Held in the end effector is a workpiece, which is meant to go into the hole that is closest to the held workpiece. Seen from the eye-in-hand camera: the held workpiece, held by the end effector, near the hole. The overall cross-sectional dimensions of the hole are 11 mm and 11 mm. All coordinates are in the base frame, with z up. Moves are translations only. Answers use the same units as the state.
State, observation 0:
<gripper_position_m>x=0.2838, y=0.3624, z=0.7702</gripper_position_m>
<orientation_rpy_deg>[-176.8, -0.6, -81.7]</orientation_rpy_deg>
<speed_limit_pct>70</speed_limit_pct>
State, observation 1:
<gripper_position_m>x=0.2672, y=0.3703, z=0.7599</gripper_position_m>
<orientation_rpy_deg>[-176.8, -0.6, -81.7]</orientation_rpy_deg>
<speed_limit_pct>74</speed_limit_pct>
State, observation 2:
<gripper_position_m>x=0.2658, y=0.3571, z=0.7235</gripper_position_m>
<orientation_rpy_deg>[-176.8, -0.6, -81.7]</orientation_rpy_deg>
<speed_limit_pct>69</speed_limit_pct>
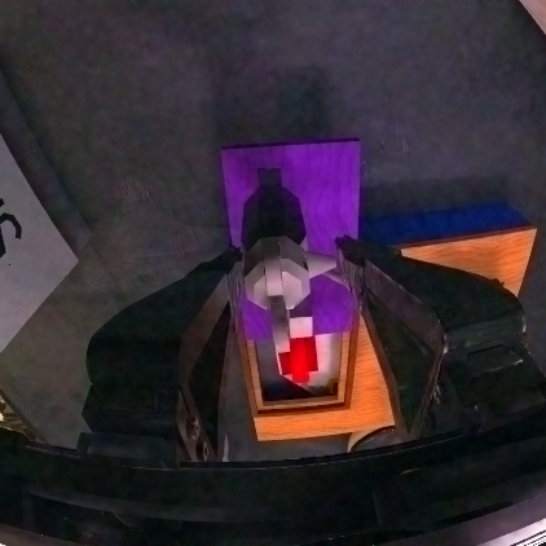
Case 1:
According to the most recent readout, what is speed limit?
69%
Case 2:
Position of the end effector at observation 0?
x=0.2838, y=0.3624, z=0.7702
